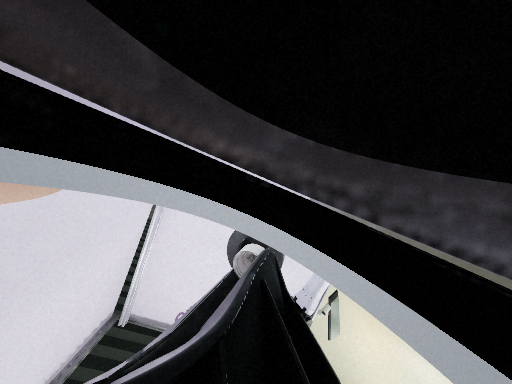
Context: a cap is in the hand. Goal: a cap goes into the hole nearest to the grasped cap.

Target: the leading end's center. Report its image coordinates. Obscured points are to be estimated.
[255, 258]
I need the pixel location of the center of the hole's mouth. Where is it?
[253, 253]
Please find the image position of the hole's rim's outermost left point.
[237, 251]
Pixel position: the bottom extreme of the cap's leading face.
[256, 273]
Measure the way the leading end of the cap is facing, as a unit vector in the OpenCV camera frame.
[0.35, -0.18, 0.92]
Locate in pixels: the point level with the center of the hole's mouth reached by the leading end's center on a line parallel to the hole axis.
[258, 255]
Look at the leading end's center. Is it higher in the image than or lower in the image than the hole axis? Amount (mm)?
lower, 0.7 mm
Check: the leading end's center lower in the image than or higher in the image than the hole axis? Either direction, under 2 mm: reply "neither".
neither
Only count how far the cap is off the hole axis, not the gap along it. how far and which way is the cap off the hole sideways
5.0 mm right
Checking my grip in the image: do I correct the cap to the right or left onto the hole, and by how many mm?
Left, 5.0 mm
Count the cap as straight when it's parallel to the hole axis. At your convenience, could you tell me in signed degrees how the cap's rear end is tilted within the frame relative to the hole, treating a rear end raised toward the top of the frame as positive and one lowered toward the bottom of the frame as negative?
-12°
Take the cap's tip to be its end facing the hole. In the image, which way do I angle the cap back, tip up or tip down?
Tip down
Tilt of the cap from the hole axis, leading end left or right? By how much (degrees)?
right, 3°
